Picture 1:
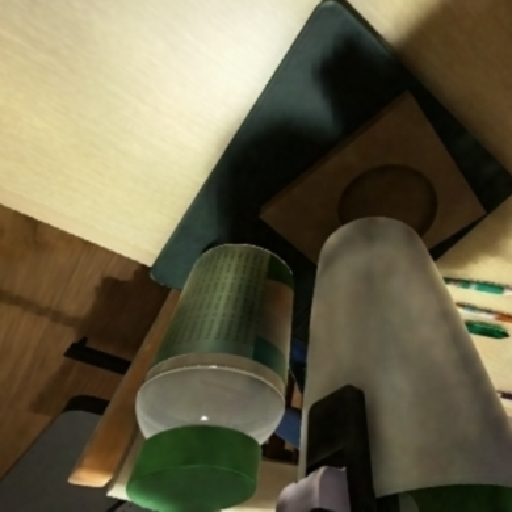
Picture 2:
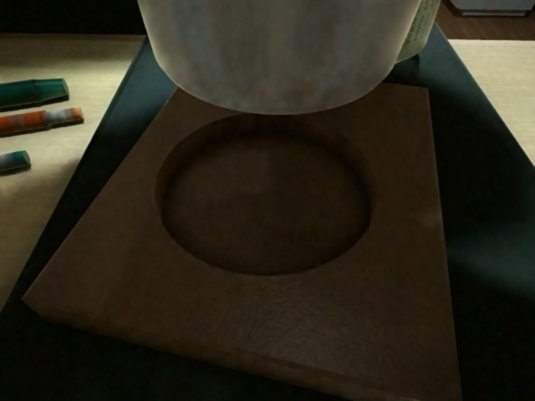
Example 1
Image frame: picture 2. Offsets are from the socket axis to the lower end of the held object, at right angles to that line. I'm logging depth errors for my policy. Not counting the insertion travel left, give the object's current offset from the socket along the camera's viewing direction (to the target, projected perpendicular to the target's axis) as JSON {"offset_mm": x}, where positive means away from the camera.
{"offset_mm": 22.3}
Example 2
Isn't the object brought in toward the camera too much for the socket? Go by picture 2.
No
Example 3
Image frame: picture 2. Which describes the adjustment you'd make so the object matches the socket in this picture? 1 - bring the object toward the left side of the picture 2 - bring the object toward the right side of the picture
1
